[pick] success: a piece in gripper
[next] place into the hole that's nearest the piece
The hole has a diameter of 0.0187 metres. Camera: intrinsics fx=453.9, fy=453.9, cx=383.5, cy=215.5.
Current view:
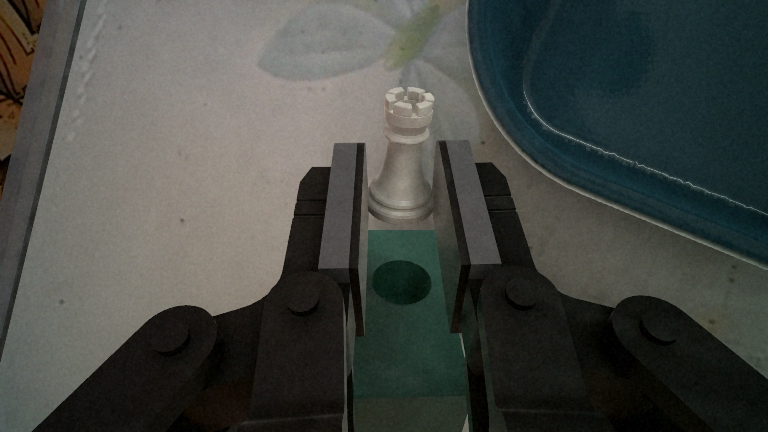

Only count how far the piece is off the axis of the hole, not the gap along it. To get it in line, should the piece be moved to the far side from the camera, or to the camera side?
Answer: To the far side from the camera, 7.3 mm.
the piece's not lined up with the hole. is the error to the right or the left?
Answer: to the left
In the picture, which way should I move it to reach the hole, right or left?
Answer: right
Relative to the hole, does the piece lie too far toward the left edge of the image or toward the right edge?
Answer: It lies too far toward the left edge.
